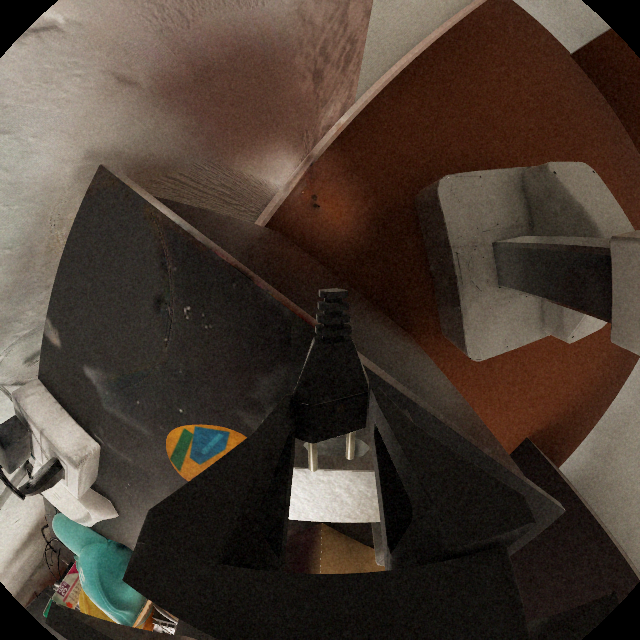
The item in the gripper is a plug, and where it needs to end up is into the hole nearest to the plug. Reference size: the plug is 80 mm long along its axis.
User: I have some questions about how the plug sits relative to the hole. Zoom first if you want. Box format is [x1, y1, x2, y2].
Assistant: [190, 250, 510, 570]
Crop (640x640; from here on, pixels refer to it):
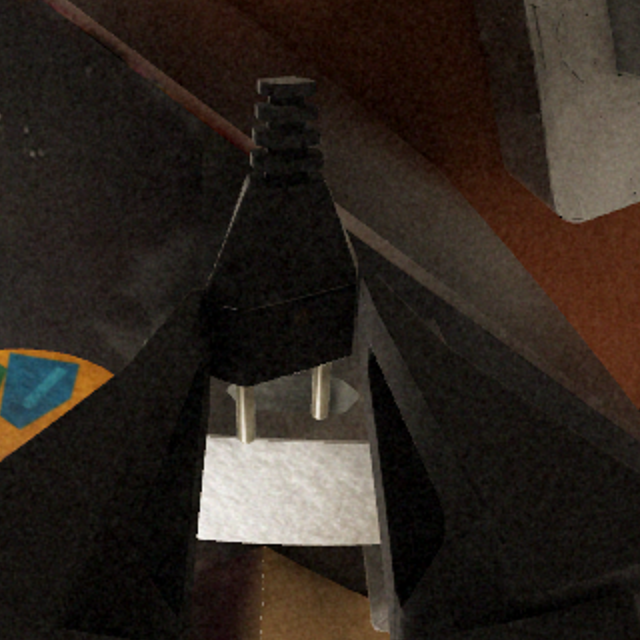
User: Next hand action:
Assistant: Tilt the plug's back end 4° to the right, pivoting on its leading end. Move the plug 1.4 mm to the right and 18.2 mm further from the camera. Then push it straight in.
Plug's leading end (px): (284, 430)
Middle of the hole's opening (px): (293, 393)
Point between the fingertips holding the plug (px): (284, 304)
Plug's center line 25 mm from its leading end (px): (285, 343)
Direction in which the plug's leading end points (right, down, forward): [0.01, 0.97, 0.22]
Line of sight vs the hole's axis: 50°
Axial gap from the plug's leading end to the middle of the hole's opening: 3.4 mm
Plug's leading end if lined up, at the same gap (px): (294, 383)
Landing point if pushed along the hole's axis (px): (282, 439)
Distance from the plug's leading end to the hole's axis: 18.2 mm
